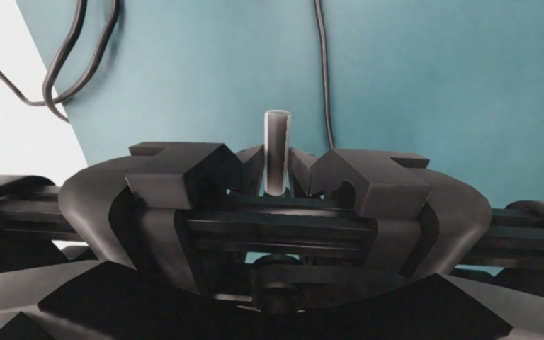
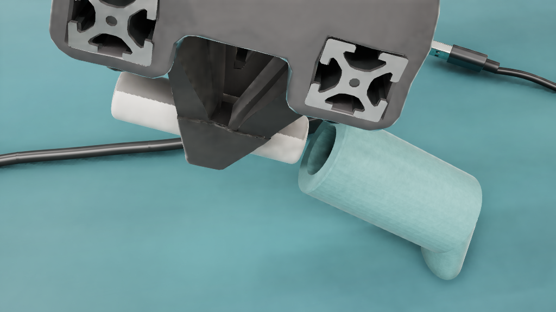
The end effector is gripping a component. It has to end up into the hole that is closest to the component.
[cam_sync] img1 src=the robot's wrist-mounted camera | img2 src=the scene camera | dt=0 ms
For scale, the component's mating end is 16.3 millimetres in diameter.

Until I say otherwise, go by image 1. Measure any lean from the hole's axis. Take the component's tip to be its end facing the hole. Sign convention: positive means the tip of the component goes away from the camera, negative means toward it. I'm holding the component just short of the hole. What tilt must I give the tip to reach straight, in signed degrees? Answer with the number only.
13
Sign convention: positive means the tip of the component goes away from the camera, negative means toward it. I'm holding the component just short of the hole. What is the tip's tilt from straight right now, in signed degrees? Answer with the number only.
-13
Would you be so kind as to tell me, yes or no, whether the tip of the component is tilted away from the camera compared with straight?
No
